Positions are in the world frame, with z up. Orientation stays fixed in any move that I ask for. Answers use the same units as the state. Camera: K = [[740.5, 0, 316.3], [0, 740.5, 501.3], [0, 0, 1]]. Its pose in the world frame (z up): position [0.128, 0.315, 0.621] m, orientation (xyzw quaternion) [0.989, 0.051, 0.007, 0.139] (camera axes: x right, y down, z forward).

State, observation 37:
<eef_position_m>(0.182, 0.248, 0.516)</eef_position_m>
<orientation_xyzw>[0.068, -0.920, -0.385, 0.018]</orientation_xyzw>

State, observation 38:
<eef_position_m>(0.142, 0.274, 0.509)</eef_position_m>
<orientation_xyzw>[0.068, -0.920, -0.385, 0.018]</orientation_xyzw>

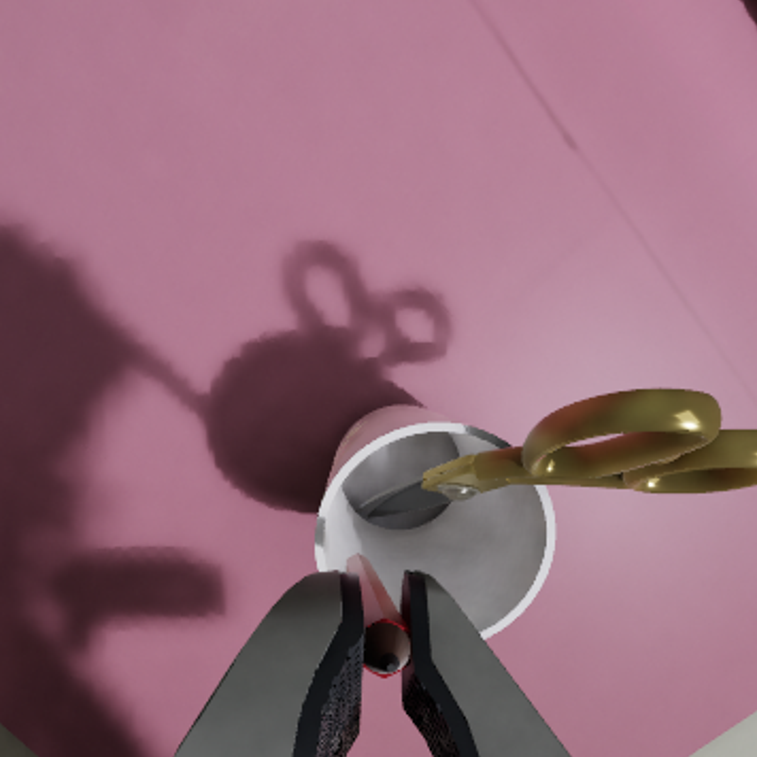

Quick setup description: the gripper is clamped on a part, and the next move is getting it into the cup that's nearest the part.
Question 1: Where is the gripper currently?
(0.142, 0.274, 0.509)
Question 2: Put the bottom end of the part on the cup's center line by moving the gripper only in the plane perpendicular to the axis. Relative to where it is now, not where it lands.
(0.026, 0.008, 0.000)
